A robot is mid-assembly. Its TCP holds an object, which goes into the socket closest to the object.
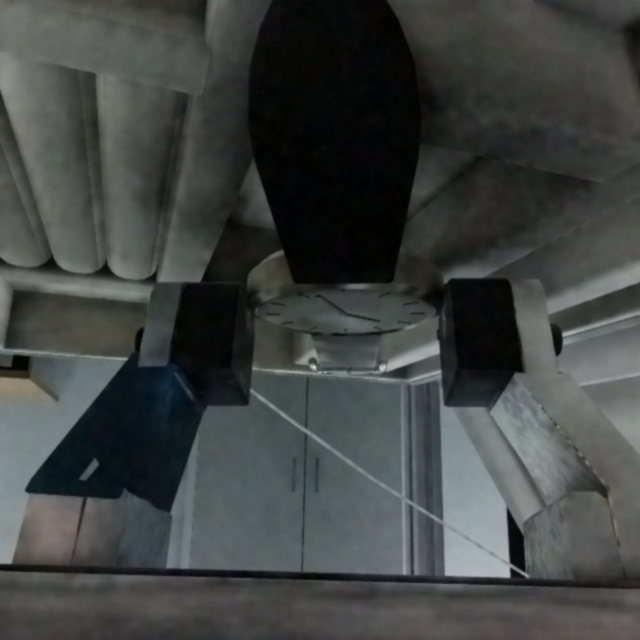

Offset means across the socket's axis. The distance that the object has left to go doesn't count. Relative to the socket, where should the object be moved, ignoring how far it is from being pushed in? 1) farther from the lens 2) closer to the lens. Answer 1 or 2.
2
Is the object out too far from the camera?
Yes
